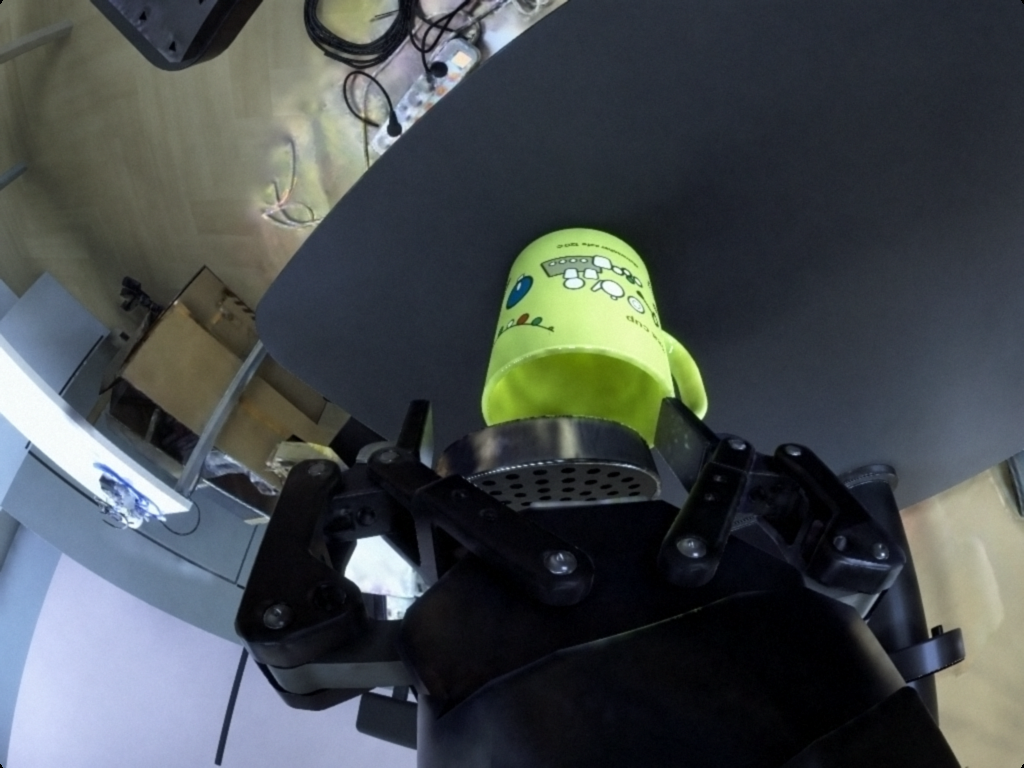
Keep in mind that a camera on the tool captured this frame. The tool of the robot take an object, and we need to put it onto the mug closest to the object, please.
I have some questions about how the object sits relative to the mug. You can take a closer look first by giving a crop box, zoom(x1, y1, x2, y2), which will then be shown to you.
zoom(350, 190, 790, 630)
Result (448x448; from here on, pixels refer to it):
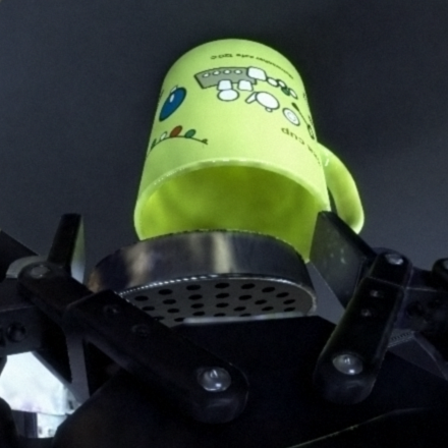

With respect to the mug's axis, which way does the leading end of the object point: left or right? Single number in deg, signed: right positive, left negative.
-9

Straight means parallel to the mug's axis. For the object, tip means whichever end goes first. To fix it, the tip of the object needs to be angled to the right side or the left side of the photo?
It needs to be angled to the right side.

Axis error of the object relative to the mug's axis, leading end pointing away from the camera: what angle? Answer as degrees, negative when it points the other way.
-8

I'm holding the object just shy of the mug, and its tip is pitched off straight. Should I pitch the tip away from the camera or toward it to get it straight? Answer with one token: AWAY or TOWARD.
AWAY
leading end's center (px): (196,281)
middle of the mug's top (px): (233,232)
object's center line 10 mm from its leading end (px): (199,305)
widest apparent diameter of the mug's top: 199 px
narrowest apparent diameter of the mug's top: 124 px
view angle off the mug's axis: 52 degrees
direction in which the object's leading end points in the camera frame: [-0.06, -0.83, 0.56]
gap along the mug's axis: 25.7 mm
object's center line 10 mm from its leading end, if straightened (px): (195,303)
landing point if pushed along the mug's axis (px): (200,230)
